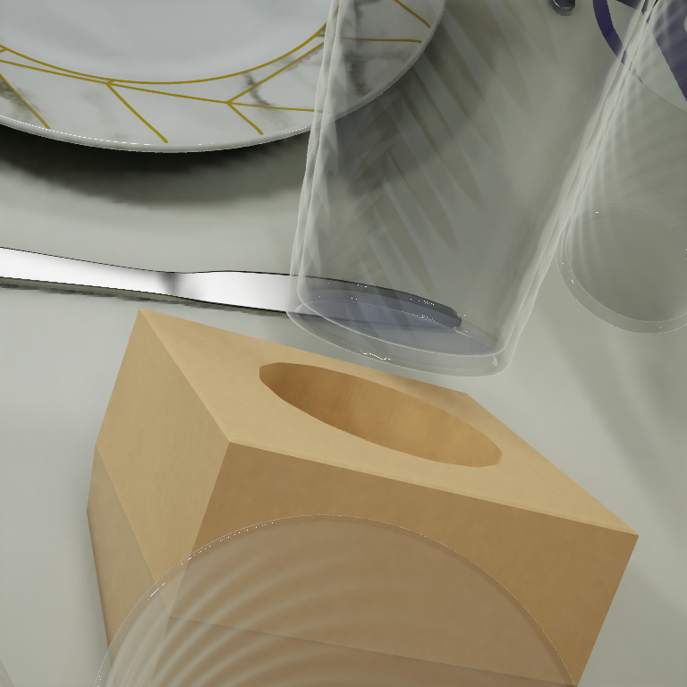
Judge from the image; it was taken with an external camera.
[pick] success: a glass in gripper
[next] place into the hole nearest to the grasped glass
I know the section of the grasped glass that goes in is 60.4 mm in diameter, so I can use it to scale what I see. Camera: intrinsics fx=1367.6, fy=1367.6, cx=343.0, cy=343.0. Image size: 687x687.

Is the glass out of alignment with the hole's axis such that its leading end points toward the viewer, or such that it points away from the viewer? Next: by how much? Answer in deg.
Away, 4 degrees
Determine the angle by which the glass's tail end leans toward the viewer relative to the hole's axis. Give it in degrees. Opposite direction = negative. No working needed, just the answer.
+4
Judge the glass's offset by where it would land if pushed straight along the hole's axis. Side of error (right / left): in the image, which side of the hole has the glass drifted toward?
Left
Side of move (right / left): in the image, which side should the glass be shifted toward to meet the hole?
Right
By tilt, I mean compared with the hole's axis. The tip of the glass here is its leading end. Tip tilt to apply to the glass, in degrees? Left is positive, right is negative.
+5°
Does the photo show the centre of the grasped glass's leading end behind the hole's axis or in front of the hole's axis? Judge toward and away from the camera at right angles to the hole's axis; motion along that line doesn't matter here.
Behind
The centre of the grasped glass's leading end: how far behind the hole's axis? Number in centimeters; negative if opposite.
+0.22
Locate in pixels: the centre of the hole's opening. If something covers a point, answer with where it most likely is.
(380, 412)
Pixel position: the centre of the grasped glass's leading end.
(396, 336)
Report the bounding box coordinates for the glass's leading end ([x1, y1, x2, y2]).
[283, 298, 507, 379]
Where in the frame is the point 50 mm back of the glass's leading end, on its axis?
(449, 138)
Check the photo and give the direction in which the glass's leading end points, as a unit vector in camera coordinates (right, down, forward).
[-0.24, 0.94, 0.25]
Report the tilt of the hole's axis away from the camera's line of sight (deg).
77 degrees
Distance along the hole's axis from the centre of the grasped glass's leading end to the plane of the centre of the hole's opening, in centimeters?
1.87 cm
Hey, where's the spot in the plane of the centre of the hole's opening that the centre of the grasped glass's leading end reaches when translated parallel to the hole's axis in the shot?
(370, 406)
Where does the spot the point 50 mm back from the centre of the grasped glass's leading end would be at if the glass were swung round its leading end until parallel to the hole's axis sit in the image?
(466, 143)
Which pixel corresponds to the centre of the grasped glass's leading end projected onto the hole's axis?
(406, 342)
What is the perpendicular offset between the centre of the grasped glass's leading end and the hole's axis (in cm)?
0.36 cm
